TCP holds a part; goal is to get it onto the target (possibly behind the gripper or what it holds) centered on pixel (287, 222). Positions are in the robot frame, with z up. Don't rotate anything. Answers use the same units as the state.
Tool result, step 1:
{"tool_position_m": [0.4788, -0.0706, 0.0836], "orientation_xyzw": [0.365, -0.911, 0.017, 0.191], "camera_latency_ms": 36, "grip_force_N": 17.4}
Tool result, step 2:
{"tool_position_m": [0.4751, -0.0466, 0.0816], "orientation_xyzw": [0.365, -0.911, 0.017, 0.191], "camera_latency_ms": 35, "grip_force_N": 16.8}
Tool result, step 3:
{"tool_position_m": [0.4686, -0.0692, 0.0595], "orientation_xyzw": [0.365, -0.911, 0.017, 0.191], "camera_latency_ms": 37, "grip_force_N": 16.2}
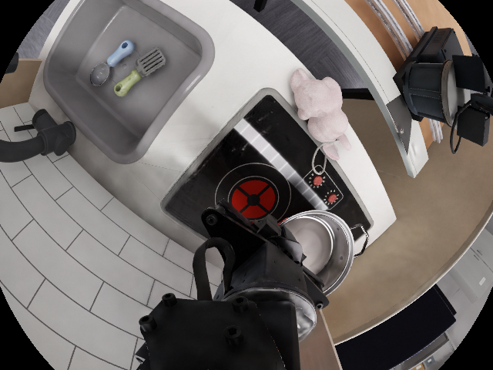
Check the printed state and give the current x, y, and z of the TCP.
[0.4686, -0.0692, 0.0595]
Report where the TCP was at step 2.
[0.4751, -0.0466, 0.0816]
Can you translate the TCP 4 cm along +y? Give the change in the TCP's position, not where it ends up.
[0.0000, 0.0400, 0.0000]
